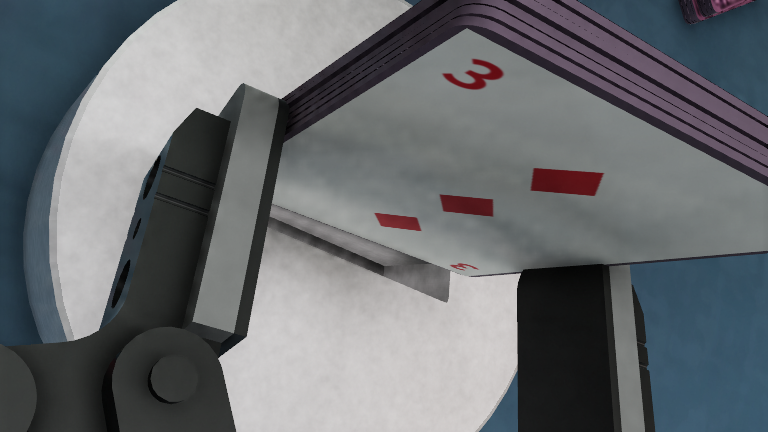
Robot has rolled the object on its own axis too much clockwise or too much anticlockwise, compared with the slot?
anticlockwise

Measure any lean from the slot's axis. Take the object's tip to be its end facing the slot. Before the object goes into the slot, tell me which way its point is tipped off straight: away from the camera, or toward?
Away

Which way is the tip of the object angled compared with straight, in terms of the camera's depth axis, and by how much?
Away from the camera, 4°

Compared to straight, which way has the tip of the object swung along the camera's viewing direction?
Away from the camera

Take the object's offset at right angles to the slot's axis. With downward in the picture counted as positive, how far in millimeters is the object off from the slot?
-3.4 mm

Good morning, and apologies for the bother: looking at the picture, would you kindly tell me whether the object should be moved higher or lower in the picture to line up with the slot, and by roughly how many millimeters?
Lower, by 3.4 mm

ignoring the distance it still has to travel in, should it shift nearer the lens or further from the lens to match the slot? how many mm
further from the lens, 6.0 mm

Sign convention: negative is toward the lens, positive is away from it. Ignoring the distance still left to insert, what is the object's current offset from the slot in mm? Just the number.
-6.0

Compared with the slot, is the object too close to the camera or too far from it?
Too close

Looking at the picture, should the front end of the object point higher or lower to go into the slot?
higher
